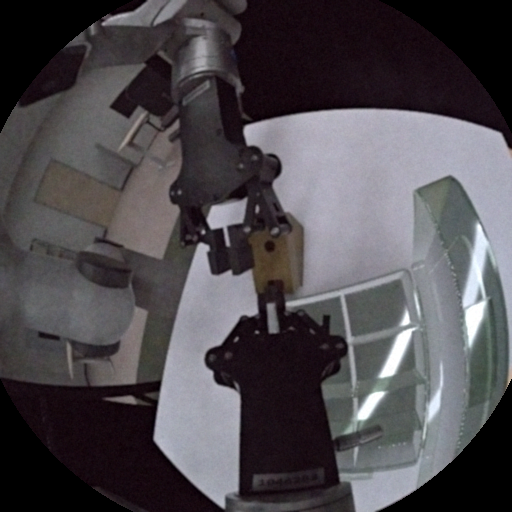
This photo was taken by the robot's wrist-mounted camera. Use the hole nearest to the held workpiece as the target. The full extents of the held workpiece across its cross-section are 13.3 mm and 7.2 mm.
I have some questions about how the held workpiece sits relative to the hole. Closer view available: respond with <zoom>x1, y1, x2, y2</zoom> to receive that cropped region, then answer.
<zoom>200, 250, 300, 350</zoom>
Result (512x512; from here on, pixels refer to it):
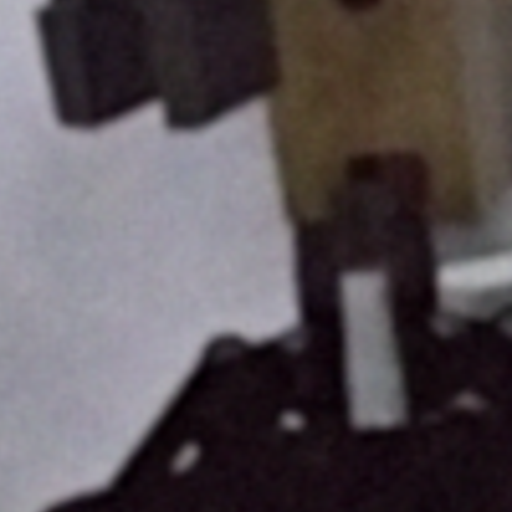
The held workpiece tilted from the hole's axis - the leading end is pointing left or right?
Left
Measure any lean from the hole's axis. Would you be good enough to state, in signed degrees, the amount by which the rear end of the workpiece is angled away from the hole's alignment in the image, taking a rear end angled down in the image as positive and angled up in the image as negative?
+4°
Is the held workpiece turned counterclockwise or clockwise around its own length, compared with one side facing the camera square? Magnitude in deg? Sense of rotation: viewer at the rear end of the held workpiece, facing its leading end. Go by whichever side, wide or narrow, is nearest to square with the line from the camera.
0 degrees
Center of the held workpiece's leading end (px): [355, 200]
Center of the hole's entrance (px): [388, 181]
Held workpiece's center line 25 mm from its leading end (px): [364, 267]
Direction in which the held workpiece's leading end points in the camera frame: [0.01, -0.29, 0.96]
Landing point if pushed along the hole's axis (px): [375, 183]
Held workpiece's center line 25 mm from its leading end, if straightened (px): [297, 250]
